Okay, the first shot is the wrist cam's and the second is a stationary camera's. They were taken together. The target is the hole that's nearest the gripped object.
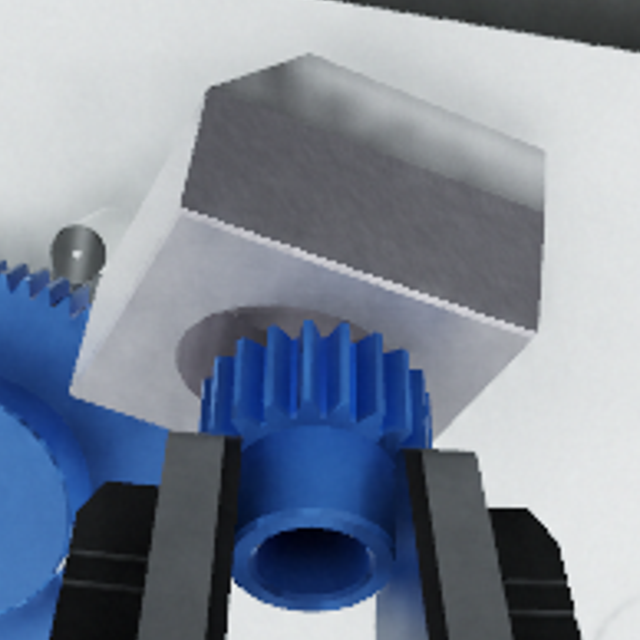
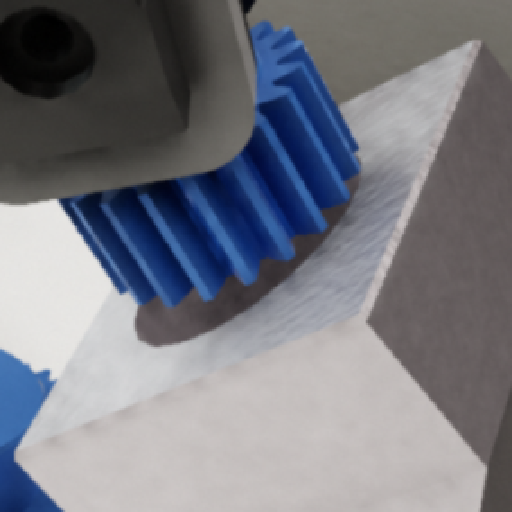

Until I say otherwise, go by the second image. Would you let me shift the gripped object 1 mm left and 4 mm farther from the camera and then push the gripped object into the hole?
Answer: No. Tilt the gripped object's rear end 7.5° left and 9.8° farther from the camera, pivoting on its leading end. Then make that move, and guide it straight in.
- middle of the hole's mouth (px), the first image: [290, 374]
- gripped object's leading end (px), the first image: [315, 400]
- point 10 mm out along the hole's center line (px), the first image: [275, 458]
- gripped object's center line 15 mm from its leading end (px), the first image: [313, 518]
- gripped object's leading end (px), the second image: [234, 210]
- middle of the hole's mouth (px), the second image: [246, 243]
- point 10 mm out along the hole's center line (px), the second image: [170, 154]
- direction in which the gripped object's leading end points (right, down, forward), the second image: [0.42, 0.76, 0.49]
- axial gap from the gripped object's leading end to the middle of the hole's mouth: 4 mm
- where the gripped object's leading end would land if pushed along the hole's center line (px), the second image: [265, 247]
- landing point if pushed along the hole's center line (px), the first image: [320, 366]
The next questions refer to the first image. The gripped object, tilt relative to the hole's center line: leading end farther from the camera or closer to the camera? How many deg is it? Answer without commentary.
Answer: 10.7° farther
